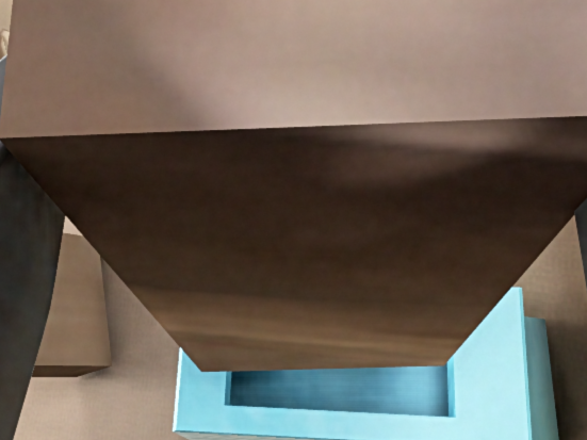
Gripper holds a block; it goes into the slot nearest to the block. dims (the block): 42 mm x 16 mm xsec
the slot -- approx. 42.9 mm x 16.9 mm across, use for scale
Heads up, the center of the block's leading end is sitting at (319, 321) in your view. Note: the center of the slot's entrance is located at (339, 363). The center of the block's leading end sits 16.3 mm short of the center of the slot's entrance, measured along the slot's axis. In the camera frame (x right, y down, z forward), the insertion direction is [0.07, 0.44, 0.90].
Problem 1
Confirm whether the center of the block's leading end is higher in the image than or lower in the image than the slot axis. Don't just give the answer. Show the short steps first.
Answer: Leading end at (319, 321), slot at (339, 363)
Gap along the axis ≈ 16.3 mm
Pushed straight in, it lands at (320, 336)
Its miss has a component of 27.6 px up in the image
Scale that way ≈ 5.45 px/mm
Offset = 27.6 / 5.45 = 5.1 mm
Answer: Higher
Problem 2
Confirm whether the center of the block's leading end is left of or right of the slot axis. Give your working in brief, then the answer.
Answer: Leading end at (319, 321), slot at (339, 363)
Gap along the axis ≈ 16.3 mm
Pushed straight in, it lands at (320, 336)
Its miss has a component of 18.2 px left
Scale that way ≈ 5.25 px/mm
Offset = 18.2 / 5.25 = 3.5 mm
Answer: Left
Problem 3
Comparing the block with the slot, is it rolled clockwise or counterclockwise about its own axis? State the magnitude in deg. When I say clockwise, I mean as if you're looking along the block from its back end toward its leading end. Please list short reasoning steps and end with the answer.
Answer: Across its leading end, its midline runs from (201, 325) to (439, 318)
Matched to the slot, that would run from (202, 316) to (439, 327)
So it's rolled about 4° counterclockwise
Answer: Counterclockwise, 4°
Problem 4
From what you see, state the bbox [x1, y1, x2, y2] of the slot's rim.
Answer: [224, 313, 455, 417]
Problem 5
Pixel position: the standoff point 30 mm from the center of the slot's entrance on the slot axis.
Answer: (341, 338)
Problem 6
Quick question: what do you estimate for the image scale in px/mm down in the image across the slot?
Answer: 5.5
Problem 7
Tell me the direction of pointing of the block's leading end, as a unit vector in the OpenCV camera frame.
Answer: [0.06, 0.44, 0.90]
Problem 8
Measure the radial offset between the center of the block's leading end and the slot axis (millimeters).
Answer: 6.1 mm
